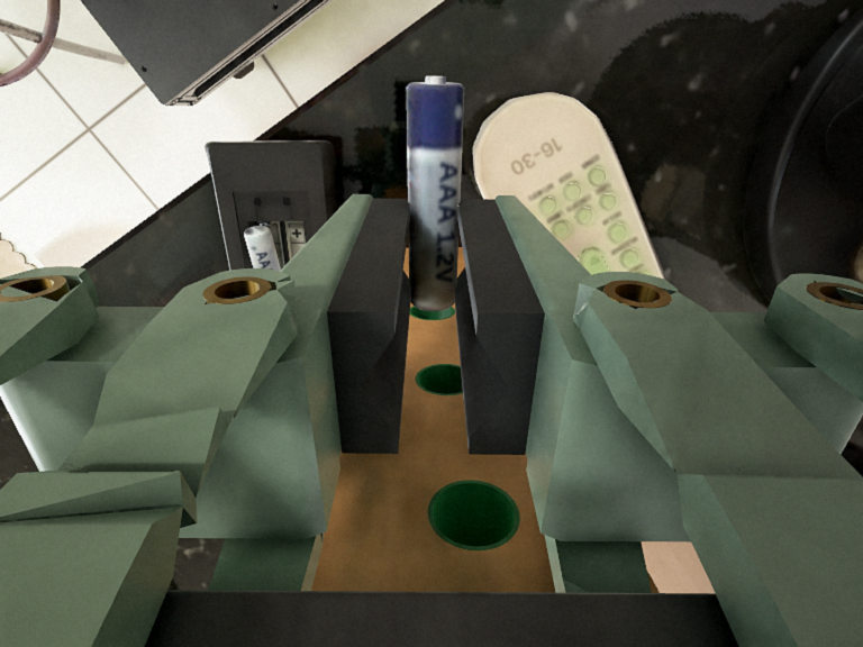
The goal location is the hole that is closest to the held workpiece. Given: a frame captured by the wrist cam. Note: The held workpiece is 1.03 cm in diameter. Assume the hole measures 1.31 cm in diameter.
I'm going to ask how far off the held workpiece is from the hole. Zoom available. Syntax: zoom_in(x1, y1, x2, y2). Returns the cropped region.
zoom_in(250, 130, 620, 500)
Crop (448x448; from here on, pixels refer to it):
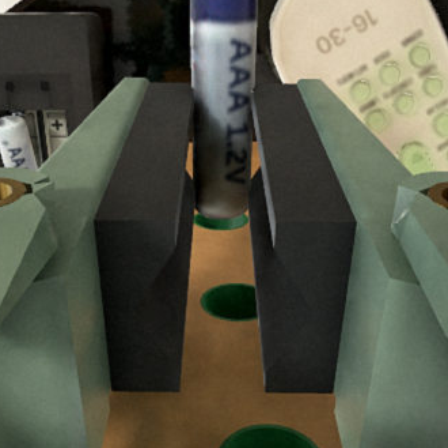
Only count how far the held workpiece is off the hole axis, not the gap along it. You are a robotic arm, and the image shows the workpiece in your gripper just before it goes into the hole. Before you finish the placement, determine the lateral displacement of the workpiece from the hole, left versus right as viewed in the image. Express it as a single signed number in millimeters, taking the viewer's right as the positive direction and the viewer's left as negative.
-3.3 mm
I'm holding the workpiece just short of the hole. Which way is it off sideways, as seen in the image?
Left.
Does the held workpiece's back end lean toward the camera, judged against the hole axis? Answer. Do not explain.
Yes
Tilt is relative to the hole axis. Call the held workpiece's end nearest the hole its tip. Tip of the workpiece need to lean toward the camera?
Yes
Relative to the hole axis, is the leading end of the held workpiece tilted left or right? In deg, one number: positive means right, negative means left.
0
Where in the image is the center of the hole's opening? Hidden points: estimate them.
(237, 301)
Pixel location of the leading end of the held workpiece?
(221, 208)
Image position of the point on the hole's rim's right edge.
(271, 301)
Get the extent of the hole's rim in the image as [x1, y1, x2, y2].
[204, 284, 271, 319]
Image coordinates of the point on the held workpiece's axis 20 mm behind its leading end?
(223, 100)
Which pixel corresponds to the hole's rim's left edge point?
(203, 300)
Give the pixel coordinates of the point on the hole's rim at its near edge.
(237, 319)
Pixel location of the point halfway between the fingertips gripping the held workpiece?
(222, 148)
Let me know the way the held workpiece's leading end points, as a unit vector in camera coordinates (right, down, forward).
[-0.01, 0.87, 0.49]
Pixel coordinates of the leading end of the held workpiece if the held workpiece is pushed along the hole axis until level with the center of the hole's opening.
(220, 299)
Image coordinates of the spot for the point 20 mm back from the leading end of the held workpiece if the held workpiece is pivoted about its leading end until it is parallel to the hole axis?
(222, 98)
